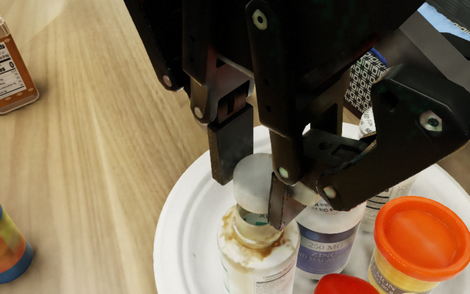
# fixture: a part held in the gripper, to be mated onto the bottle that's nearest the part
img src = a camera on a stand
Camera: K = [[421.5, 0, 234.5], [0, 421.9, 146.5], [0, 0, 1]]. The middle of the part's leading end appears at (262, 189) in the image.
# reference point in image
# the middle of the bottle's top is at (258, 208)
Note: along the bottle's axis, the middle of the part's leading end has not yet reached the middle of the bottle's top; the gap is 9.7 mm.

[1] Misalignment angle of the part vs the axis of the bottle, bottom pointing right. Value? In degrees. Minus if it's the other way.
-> 0
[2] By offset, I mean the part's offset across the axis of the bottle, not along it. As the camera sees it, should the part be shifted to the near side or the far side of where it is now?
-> the near side
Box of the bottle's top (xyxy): [235, 190, 281, 227]
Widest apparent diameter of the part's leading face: 59 px
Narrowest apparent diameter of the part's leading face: 47 px
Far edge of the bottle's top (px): (258, 189)
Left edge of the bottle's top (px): (235, 207)
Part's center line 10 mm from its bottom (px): (262, 176)
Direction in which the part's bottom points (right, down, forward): [0.03, 0.68, 0.73]
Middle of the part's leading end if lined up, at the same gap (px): (258, 195)
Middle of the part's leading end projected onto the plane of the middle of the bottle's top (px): (261, 202)
